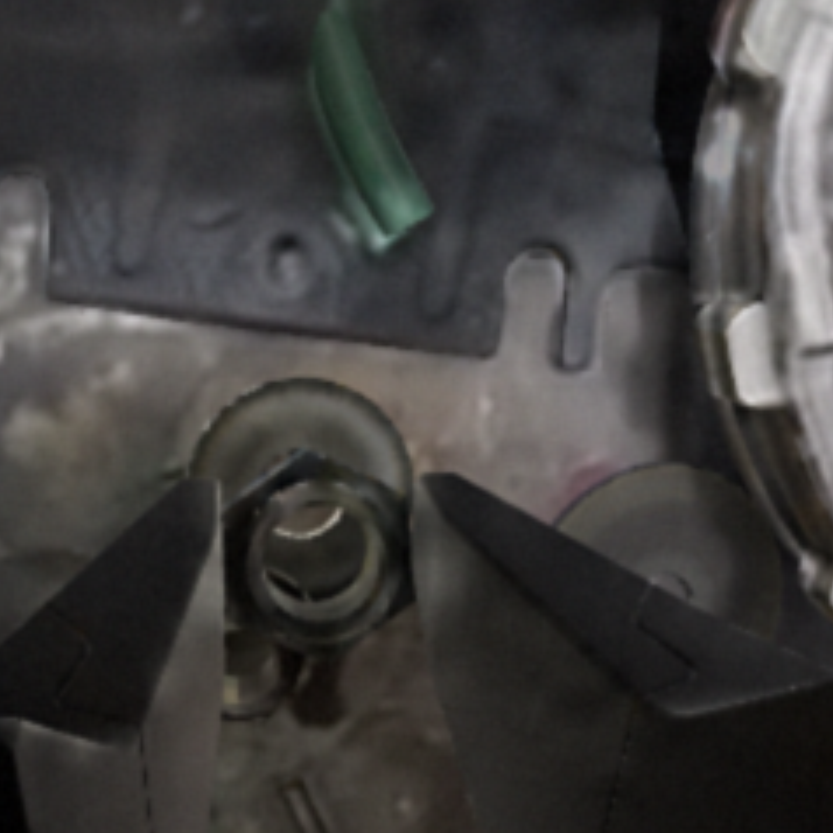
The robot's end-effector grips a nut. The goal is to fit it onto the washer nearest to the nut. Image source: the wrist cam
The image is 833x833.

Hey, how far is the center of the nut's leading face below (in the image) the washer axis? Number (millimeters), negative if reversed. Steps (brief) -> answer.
Leading end at [313, 549], washer at [302, 494]
Gap along the axis ≈ 15.8 mm
Pushed straight on, it lands at [291, 519]
Its miss has a component of 24.8 px toward the bottom of the picture
Scale that way ≈ 7.81 px/mm
Offset = 24.8 / 7.81 = 3.2 mm
So: 3.2
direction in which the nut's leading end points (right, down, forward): [-0.08, -0.06, 1.00]
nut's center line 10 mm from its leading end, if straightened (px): [330, 572]
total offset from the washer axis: 3.5 mm
